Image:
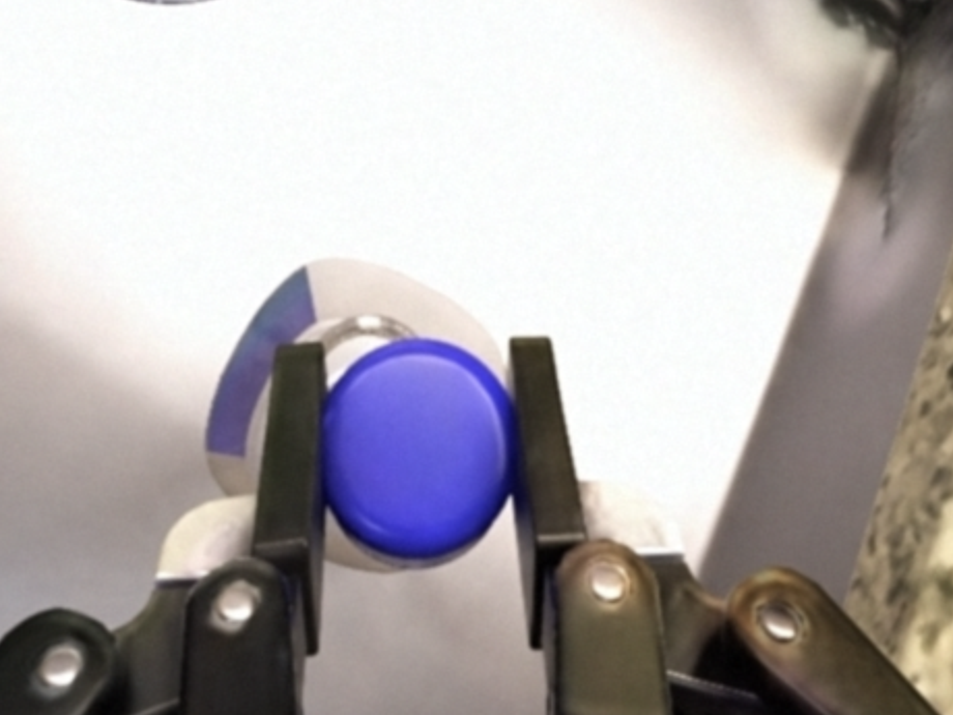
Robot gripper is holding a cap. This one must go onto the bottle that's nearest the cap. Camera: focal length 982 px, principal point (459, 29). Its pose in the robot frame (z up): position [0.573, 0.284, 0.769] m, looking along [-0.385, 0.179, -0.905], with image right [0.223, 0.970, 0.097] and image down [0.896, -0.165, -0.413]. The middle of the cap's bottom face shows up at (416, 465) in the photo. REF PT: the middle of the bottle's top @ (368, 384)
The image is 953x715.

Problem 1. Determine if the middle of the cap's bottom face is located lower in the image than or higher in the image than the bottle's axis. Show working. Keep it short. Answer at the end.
Lower end at (416, 465), bottle at (368, 384)
Gap along the axis ≈ 21.2 mm
Pushed straight on, it lands at (410, 466)
Its miss has a component of 82.1 px down in the image
Scale that way ≈ 5.84 px/mm
Offset = 82.1 / 5.84 = 14.1 mm
So: Lower
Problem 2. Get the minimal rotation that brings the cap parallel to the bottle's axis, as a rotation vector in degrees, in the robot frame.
[-1, 9, 0]
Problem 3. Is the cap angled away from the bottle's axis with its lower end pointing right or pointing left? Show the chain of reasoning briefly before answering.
Lower end at (416, 465)
20 mm back along its center line: (417, 441)
If it were straight, that would be at (424, 463)
The difference has a component of 7.2 px left
At about 6.91 px/mm, that's 7.2 / 6.91 = 1.0 mm
Its top leans asin(1.0 / 20) = 3° that way, so its lower end points right
So: Right
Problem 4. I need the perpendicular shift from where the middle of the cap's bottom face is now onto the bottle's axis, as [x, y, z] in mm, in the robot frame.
[-15.5, -4.6, 0.0]
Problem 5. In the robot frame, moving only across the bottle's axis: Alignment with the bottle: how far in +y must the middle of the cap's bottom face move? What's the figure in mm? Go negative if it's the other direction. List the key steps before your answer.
Move right ≈ -8.0 mm, along [0.22, 0.97, 0.00]
Move down in the image ≈ -14.1 mm, along [0.97, -0.22, 0.00]
y: -8.0 × 0.97 + -14.1 × -0.22 = -4.7 mm
So: -4.7
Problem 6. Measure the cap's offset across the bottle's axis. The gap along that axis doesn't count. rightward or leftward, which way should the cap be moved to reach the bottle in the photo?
leftward
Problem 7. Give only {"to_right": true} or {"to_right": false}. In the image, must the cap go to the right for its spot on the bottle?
{"to_right": false}
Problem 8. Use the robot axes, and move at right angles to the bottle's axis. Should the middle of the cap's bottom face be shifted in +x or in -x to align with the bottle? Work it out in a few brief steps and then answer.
Move right ≈ -8.0 mm, along [0.22, 0.97, 0.00]
Move down in the image ≈ -14.1 mm, along [0.97, -0.22, 0.00]
x: -8.0 × 0.22 + -14.1 × 0.97 = -15.4 mm
So: -x
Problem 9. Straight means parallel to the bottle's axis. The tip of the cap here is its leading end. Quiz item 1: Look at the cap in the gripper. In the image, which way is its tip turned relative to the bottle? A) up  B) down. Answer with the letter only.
B
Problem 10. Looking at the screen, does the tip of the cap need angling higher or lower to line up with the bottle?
Higher
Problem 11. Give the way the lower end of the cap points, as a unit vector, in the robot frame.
[0.16, 0.02, -0.99]
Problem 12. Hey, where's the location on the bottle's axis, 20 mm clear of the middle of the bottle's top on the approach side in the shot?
(370, 373)
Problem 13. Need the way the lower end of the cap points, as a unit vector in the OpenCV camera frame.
[-0.04, 0.55, 0.84]
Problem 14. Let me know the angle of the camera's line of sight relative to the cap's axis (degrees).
9°
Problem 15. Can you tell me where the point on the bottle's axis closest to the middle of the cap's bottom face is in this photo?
(370, 373)
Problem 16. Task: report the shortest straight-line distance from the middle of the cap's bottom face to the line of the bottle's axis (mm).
16.2 mm
